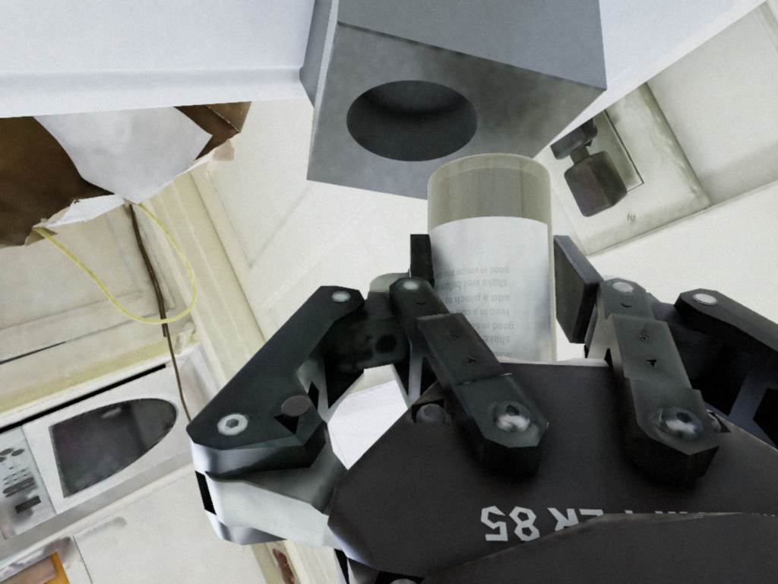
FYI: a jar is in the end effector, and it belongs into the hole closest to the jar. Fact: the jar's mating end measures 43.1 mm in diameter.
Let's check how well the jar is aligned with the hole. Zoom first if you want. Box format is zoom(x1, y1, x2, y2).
zoom(298, 20, 778, 500)
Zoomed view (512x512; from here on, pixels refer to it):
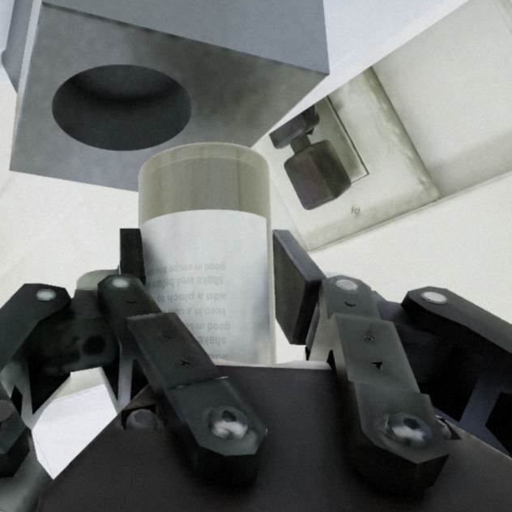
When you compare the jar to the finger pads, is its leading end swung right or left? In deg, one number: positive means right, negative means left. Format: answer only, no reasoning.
+1
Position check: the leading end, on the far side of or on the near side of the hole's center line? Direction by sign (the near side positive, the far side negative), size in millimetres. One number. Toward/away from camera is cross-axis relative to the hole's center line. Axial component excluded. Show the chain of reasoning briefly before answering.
Leading end at [202, 168], hole at [121, 113]
Gap along the axis ≈ 13.0 mm
Pushed straight in, it lands at [201, 134]
Its miss has a component of 23.8 px to the far side
Scale that way ≈ 1.74 px/mm
Offset = 23.8 / 1.74 = 13.7 mm
Answer: -13.7
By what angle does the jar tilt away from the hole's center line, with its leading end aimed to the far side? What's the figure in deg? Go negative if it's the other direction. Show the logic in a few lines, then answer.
Leading end at [202, 168]
50 mm back along its center line: [204, 314]
If it were straight, that would be at [203, 311]
The difference has a component of 3.8 px to the far side
At about 0.76 px/mm, that's 3.8 / 0.76 = 5.0 mm
Its back end leans asin(5.0 / 50) = 6° that way, so its leading end points to the near side
Answer: -6
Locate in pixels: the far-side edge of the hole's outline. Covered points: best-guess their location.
[125, 150]
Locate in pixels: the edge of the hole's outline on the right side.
[191, 111]
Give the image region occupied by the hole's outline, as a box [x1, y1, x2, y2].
[51, 64, 191, 150]
